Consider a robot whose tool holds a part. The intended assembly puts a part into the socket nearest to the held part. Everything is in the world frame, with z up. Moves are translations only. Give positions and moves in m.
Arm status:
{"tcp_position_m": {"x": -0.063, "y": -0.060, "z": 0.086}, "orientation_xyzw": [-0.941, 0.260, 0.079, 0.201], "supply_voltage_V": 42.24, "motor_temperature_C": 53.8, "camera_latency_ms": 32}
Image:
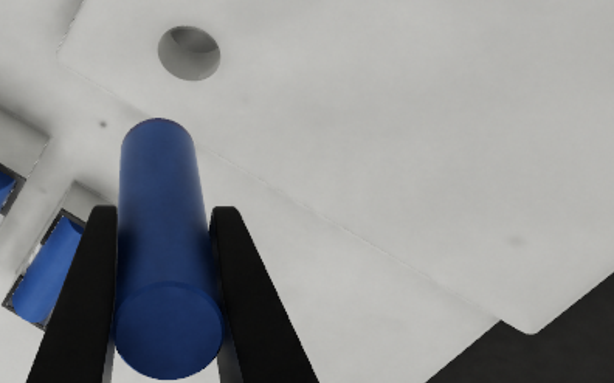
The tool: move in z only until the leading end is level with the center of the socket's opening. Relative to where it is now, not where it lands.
{"x": 0.000, "y": 0.000, "z": -0.038}

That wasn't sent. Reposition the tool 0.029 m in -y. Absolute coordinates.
{"x": -0.063, "y": -0.089, "z": 0.086}
